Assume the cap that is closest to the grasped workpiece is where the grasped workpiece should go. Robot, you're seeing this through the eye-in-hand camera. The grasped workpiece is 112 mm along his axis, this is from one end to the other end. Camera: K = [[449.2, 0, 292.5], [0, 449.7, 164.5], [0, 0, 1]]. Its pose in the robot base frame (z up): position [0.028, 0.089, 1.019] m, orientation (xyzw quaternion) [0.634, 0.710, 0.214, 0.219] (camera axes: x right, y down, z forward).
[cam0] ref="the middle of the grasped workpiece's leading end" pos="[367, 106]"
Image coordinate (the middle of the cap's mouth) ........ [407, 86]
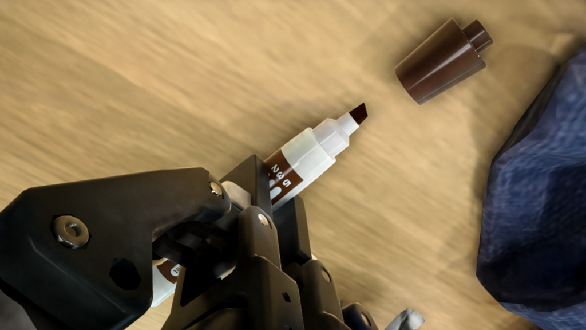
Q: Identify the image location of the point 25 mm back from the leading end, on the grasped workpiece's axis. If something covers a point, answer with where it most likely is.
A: [312, 150]
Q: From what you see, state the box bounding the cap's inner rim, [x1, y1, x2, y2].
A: [394, 70, 419, 103]
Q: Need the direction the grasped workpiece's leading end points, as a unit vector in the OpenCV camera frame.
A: [0.77, -0.61, -0.19]
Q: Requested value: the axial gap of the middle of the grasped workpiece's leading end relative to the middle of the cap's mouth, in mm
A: 15.2
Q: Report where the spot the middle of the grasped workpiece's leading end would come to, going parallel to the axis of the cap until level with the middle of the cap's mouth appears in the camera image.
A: [403, 80]
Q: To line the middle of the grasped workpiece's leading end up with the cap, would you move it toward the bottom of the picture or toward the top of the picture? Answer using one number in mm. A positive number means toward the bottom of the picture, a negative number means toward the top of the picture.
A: 2.6
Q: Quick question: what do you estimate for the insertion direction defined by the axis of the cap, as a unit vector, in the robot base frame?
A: [-0.75, 0.66, 0.00]
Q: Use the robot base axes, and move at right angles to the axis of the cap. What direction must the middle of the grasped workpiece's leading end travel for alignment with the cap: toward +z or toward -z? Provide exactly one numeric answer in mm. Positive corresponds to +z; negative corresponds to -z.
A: 2.9
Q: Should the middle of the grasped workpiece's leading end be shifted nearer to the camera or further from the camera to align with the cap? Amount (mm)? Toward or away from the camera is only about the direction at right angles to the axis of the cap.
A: Unclear from this view: somewhere between 10.0 mm nearer and 1.0 mm further. I'd look again from closer, or from another side.
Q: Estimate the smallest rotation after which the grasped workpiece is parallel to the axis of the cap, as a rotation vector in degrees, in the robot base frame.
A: [9, 10, 4]
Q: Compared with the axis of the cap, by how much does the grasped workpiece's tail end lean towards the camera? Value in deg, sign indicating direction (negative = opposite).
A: 14
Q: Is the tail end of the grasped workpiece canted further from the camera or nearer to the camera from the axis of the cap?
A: nearer
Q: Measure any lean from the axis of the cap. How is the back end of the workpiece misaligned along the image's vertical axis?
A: Tilted down
